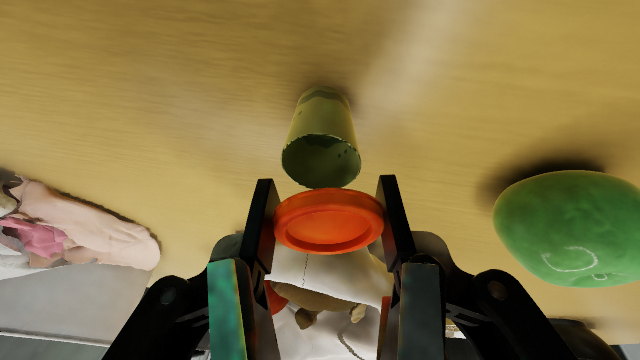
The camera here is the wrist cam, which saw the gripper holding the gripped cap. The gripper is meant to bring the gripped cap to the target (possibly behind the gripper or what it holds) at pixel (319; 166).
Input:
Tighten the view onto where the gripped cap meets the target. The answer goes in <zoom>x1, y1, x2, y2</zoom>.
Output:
<zoom>250, 80, 420, 250</zoom>
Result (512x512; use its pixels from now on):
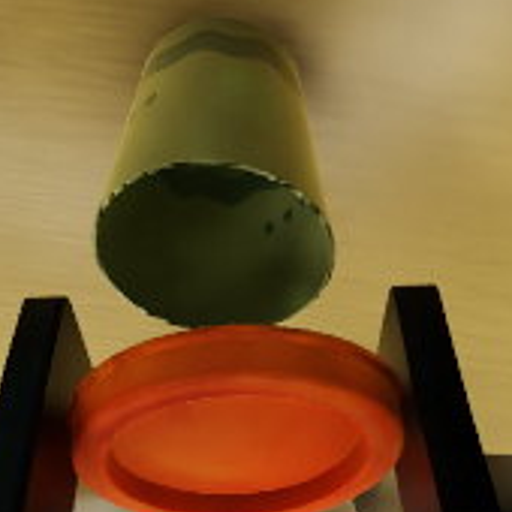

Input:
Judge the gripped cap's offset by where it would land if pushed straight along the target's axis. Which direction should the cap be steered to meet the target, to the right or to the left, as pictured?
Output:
It should be steered to the left.

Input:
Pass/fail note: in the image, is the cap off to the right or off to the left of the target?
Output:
Off to the right

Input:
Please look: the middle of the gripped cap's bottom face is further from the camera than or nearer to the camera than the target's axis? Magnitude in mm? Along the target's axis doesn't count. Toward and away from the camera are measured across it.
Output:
Further, 2 mm

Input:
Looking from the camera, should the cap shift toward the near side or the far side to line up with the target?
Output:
Near side

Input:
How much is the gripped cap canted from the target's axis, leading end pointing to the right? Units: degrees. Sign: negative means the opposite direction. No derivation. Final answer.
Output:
-8

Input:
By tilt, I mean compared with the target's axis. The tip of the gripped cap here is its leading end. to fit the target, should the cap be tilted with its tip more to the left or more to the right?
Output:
right

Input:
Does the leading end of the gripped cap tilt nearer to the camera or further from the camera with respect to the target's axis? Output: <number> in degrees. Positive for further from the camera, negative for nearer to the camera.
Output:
1

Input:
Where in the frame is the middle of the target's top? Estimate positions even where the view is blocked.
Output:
(210, 259)

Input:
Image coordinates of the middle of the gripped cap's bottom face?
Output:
(235, 420)

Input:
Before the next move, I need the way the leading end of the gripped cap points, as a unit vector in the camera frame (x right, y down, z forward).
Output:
[-0.02, -0.77, 0.64]

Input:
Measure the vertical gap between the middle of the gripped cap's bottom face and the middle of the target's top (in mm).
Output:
31 mm

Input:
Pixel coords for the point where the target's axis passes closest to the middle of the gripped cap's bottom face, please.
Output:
(186, 405)

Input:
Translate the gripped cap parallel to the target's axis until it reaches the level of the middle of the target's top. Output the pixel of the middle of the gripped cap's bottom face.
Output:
(252, 273)
